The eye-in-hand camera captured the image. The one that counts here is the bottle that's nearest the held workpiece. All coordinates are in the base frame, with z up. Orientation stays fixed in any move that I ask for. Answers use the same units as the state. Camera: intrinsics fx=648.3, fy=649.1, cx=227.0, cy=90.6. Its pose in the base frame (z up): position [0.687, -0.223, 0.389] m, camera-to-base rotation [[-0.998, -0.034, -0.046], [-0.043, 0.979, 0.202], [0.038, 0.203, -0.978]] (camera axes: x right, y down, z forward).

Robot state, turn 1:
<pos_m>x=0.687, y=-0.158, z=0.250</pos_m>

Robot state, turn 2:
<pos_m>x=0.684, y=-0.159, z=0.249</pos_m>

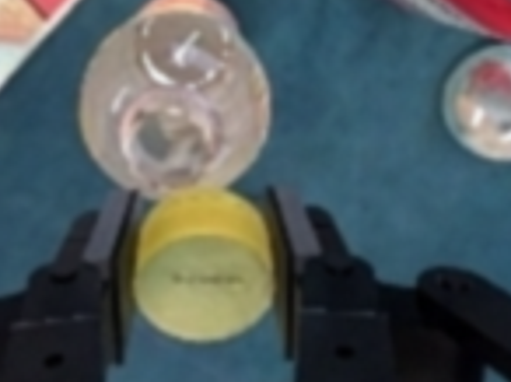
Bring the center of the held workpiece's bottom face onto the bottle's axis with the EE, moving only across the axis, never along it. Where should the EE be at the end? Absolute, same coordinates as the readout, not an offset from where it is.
x=0.694, y=-0.172, z=0.249

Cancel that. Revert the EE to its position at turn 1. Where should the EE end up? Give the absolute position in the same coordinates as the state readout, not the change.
x=0.687, y=-0.158, z=0.250

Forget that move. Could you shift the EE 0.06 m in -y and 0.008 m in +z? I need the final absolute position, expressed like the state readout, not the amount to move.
x=0.684, y=-0.219, z=0.257
